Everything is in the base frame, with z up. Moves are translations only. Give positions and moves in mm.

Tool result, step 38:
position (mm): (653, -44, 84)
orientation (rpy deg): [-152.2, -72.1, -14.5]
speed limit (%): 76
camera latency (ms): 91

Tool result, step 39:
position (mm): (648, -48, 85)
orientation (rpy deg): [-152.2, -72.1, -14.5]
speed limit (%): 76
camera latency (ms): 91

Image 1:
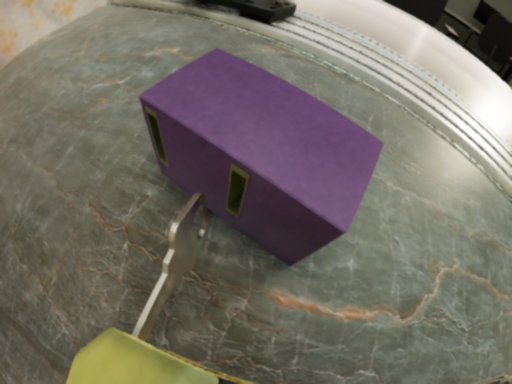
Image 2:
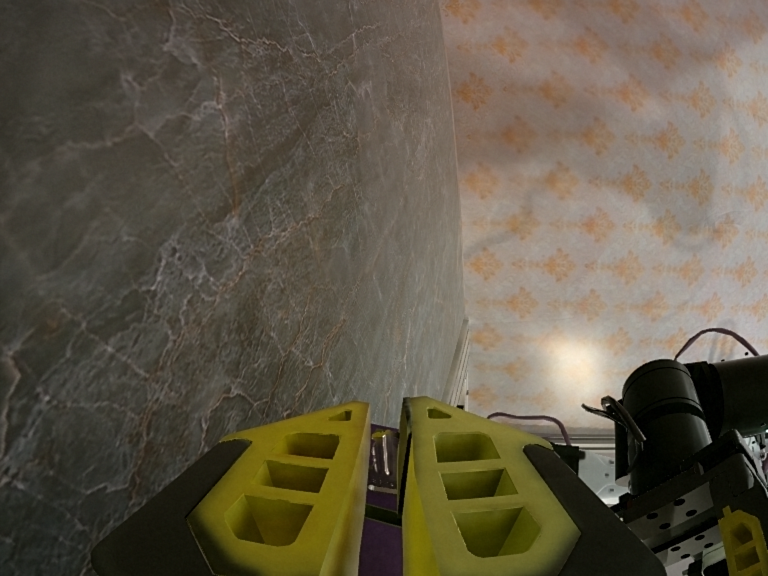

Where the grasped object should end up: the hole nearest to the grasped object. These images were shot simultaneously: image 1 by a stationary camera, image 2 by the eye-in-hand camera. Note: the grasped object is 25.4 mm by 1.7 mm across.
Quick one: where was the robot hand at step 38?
(653, -44, 84)
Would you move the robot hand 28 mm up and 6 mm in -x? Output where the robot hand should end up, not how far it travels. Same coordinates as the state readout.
(642, -48, 113)
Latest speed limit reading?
76%
